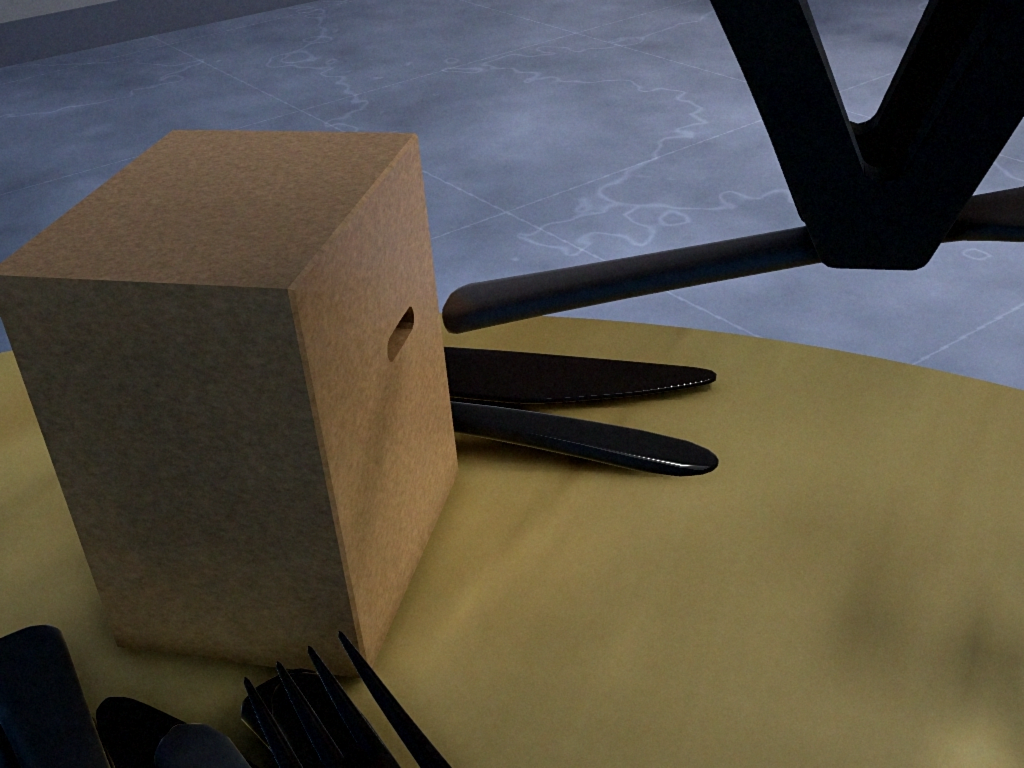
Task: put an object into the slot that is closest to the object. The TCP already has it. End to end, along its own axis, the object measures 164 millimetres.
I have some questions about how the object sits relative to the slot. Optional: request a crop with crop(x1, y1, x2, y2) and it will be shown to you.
crop(280, 0, 780, 500)
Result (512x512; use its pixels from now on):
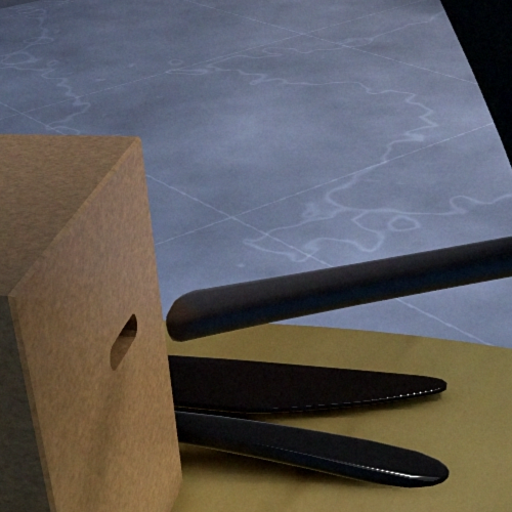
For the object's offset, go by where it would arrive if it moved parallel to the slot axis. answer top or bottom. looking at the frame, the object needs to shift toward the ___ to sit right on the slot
bottom
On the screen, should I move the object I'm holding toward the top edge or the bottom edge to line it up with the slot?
bottom
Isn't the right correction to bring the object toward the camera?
No
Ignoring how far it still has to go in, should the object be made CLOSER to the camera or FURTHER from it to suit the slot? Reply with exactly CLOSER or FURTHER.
FURTHER
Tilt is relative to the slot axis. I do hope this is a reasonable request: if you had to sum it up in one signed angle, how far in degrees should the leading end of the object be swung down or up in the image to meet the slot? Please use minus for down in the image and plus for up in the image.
+12°
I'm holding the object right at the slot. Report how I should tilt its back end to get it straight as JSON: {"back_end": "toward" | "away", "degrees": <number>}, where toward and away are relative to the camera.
{"back_end": "away", "degrees": 7}
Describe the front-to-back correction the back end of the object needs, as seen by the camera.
Leaning away from the camera
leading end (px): (174, 318)
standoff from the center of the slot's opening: 9.7 mm
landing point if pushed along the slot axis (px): (118, 315)
